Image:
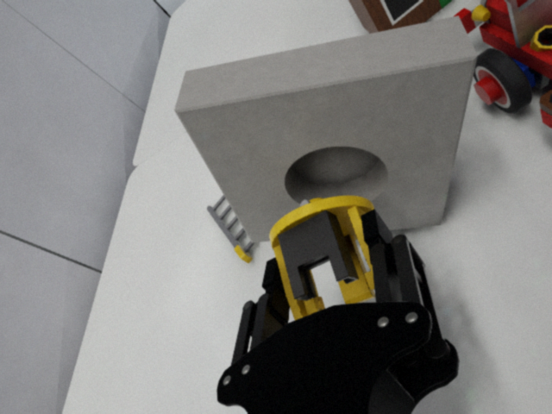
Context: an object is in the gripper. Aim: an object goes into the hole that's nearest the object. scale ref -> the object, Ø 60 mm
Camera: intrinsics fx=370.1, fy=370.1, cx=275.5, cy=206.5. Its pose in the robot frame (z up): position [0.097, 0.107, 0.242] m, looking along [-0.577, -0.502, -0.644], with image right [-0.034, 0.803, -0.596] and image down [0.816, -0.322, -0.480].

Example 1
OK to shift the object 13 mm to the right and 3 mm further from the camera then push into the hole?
Not yet. Swing the object's rear end 14 degrees to the left and 8 degrees nearer to the camera, pivoting on its leading end. Then make that move, and slide it straight in.

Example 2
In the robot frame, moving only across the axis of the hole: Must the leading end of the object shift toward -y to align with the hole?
No

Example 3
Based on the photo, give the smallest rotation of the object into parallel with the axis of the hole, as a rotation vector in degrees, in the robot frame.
[0, -14, -9]

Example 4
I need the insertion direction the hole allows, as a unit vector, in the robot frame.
[-1.00, 0.00, 0.00]

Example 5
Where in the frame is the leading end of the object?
(314, 203)

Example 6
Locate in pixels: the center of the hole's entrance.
(335, 182)

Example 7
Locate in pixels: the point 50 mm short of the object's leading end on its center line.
(341, 285)

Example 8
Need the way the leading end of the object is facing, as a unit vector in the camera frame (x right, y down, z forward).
[-0.23, -0.85, 0.47]

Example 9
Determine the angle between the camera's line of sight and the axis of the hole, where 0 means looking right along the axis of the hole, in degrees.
51 degrees

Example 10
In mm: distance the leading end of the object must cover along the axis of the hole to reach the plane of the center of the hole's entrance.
17 mm

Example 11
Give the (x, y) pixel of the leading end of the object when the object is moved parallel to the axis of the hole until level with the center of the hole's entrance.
(313, 180)

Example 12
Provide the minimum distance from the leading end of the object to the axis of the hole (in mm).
13 mm
